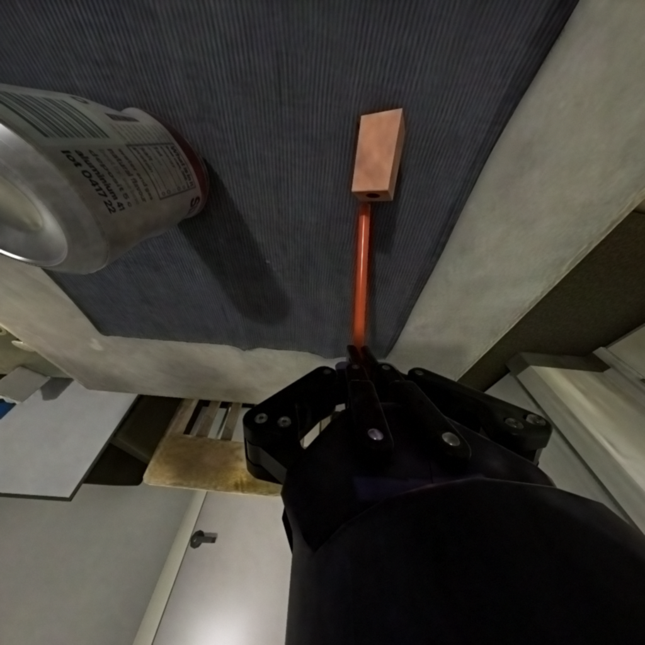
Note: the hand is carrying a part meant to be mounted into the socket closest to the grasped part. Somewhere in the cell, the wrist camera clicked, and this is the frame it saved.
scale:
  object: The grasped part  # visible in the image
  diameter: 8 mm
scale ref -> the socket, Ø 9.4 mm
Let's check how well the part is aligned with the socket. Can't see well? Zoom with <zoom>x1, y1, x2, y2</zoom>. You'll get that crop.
<zoom>300, 170, 400, 270</zoom>
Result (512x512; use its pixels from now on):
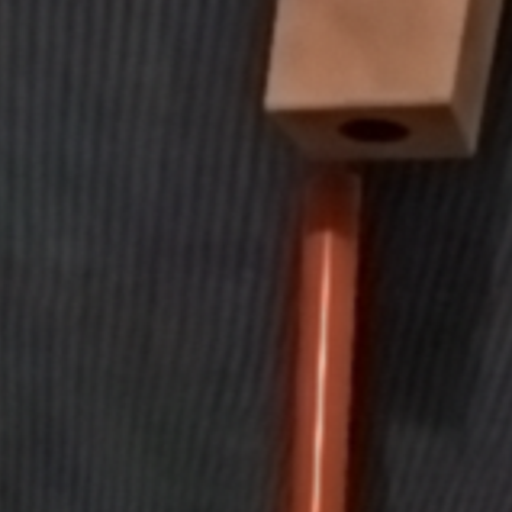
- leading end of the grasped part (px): [332, 183]
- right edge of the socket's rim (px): [410, 133]
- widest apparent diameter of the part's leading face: 55 px
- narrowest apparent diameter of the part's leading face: 24 px
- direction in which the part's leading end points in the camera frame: [0.03, -0.99, -0.12]
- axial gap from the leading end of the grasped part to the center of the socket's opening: 1.3 mm
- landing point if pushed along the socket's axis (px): [334, 173]
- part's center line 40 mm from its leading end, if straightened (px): [291, 462]
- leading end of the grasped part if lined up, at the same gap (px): [372, 143]

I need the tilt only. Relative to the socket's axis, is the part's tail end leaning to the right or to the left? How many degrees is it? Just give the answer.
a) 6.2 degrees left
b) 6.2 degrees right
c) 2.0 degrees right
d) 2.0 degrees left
b

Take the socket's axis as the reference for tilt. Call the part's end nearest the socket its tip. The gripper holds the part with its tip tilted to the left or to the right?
The tip is tilted to the left.

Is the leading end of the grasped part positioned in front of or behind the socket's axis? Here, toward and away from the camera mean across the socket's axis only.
behind

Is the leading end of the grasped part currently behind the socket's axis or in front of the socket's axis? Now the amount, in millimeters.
behind, 20.8 mm

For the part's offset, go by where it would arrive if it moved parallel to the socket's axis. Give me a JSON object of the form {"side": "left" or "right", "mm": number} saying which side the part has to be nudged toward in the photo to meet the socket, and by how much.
{"side": "right", "mm": 4.5}

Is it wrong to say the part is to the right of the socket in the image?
Yes

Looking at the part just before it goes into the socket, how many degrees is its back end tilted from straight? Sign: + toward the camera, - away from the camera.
+10.0°

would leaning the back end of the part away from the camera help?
yes
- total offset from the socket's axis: 21.2 mm
